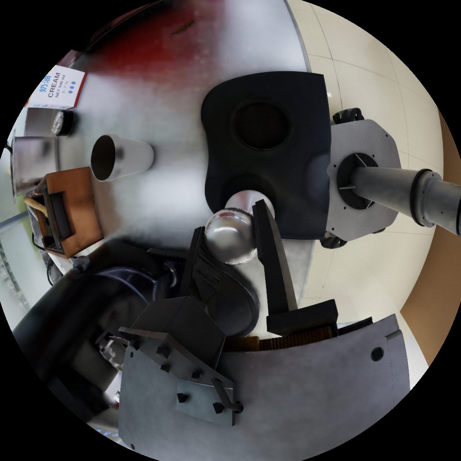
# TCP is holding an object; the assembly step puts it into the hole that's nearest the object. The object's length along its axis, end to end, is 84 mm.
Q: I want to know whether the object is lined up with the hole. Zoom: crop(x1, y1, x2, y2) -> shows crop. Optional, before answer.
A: crop(180, 120, 340, 280)
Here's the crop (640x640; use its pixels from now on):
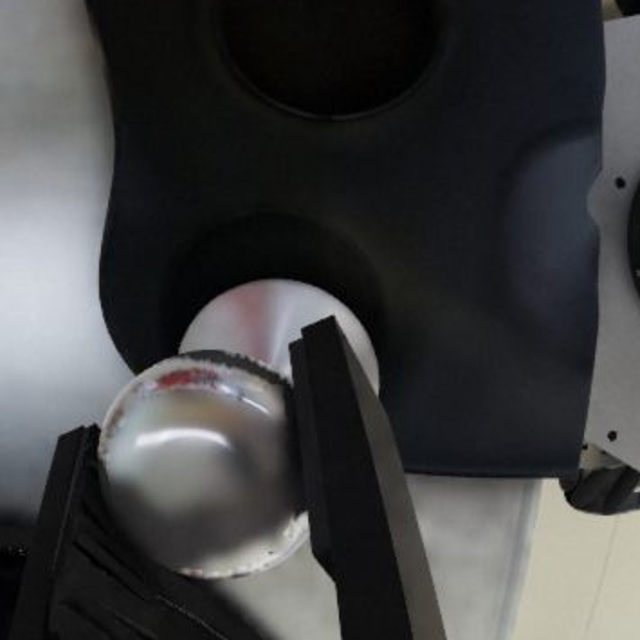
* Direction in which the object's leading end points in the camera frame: [0.27, -0.30, 0.91]
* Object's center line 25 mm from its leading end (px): (261, 401)
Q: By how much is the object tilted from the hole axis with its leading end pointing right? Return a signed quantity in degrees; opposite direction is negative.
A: 4
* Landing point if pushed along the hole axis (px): (279, 376)
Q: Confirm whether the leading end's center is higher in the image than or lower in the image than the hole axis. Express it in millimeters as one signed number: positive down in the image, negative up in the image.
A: 15.9
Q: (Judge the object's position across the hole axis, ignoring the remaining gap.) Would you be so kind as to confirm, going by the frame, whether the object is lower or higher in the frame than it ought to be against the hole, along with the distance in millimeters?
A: Lower, 15.9 mm
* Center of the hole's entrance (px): (272, 322)
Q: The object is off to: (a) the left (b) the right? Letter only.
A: b
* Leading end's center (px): (277, 380)
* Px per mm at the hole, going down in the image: 3.4
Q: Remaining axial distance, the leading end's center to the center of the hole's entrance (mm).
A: Unclear when looking along the axis: roughly 0 to 20 mm. A side view would help.
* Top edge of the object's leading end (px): (281, 278)
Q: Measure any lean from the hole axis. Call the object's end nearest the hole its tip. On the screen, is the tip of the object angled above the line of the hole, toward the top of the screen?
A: No
